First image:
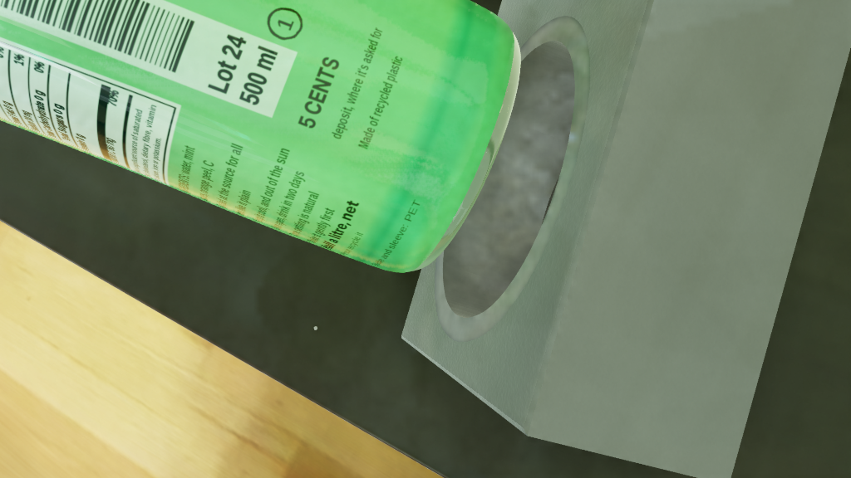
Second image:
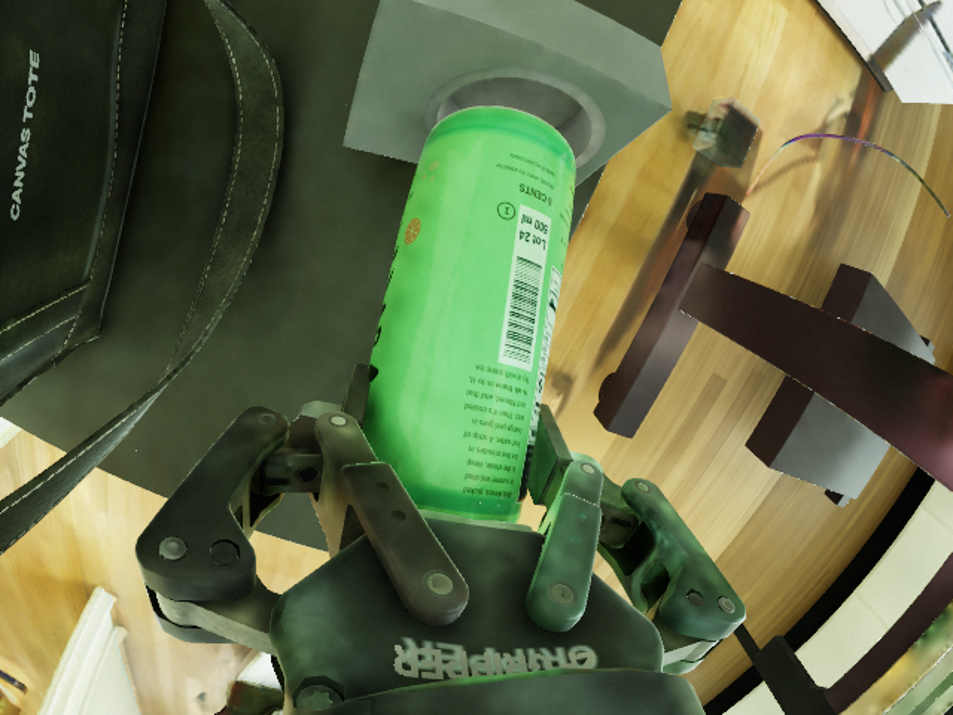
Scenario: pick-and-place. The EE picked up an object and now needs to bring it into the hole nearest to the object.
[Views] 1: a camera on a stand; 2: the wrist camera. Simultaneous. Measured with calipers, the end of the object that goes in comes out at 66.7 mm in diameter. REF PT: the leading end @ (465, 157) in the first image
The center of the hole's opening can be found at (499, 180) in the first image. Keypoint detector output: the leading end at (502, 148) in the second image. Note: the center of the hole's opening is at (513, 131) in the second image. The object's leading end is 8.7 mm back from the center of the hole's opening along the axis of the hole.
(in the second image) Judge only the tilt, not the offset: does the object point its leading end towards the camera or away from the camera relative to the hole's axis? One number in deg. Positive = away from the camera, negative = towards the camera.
0
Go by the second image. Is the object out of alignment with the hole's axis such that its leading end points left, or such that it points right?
right
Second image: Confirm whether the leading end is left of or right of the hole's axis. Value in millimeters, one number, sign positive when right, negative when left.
-4
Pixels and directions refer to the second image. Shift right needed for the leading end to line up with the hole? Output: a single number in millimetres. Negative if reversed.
+4
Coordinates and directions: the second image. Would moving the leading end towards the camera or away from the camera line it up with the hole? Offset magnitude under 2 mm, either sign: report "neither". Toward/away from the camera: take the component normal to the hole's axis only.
towards
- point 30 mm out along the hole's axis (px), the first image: (383, 140)
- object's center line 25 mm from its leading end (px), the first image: (371, 117)
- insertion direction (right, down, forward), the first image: [0.92, 0.29, 0.25]
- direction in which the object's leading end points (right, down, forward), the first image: [0.91, 0.36, 0.21]
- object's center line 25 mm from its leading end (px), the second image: (492, 194)
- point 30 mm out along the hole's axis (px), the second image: (509, 185)
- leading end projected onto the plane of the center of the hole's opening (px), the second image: (503, 133)
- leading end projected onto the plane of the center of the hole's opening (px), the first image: (497, 168)
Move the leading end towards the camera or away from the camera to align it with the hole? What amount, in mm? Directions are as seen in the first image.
4 mm towards
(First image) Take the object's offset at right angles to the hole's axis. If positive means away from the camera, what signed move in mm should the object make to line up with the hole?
-4 mm
